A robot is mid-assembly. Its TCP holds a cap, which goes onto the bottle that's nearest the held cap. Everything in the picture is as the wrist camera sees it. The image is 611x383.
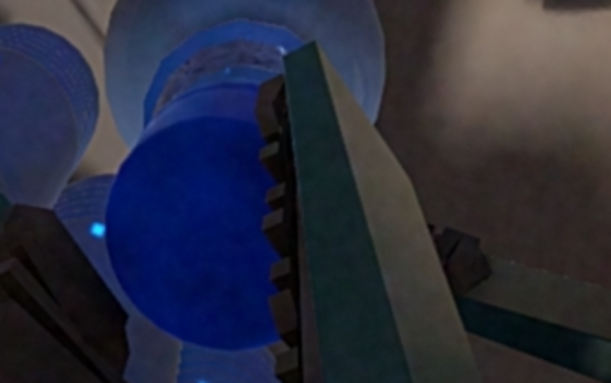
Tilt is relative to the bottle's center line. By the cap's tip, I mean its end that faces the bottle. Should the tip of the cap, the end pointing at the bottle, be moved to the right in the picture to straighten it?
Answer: No

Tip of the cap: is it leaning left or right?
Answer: Right.

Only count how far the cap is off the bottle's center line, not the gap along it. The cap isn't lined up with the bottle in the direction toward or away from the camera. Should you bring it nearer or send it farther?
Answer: Nearer

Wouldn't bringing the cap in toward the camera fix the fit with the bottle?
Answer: Yes

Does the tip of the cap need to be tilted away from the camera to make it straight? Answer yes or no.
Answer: yes
